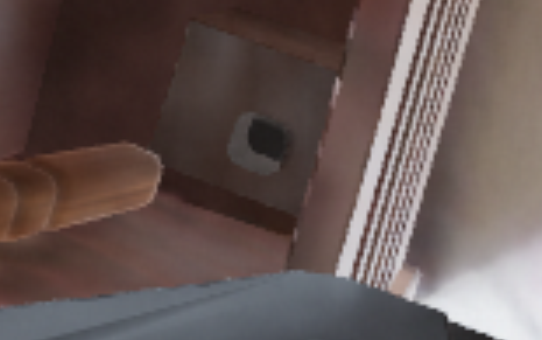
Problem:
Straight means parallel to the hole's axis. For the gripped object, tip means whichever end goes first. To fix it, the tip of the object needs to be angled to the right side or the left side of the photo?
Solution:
It needs to be angled to the left side.
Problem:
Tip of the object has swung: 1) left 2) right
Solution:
2
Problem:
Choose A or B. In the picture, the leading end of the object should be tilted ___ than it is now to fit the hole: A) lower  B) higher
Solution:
B
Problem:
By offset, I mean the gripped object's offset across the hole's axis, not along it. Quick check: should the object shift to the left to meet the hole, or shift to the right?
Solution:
It should shift to the right.
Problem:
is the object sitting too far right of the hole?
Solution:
no
